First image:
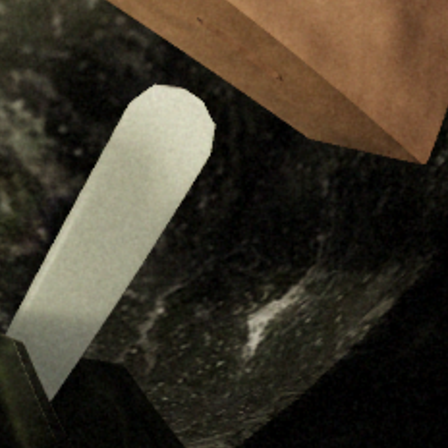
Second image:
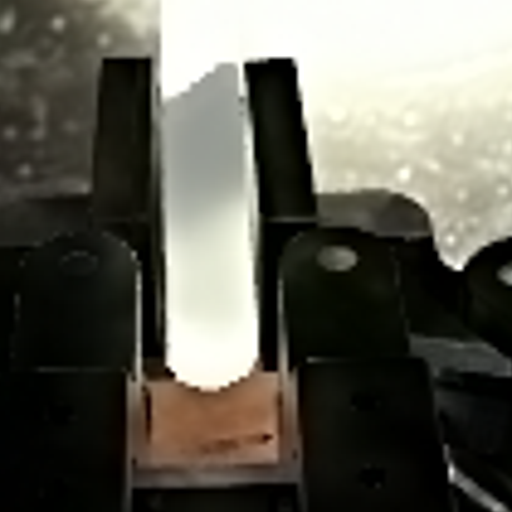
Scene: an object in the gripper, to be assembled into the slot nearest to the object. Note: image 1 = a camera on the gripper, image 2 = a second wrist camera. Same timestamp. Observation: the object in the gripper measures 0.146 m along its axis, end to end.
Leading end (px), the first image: [191, 94]
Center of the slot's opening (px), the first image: [243, 51]
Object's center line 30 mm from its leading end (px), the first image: [77, 299]
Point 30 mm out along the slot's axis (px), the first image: [118, 282]
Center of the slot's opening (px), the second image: [226, 445]
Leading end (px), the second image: [216, 383]
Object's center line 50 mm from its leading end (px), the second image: [194, 106]
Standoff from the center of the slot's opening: 6 mm
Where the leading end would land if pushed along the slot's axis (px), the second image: [219, 413]
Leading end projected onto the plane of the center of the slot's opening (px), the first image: [214, 50]
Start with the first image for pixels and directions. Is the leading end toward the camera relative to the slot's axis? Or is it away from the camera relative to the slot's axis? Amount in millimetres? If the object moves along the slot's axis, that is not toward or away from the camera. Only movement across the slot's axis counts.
Away, 6 mm
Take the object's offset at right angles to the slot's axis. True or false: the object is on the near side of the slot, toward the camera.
False
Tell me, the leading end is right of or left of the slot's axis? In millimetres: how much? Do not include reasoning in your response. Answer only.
Left, 3 mm
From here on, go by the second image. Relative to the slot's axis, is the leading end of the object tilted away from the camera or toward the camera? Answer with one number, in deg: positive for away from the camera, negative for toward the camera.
0
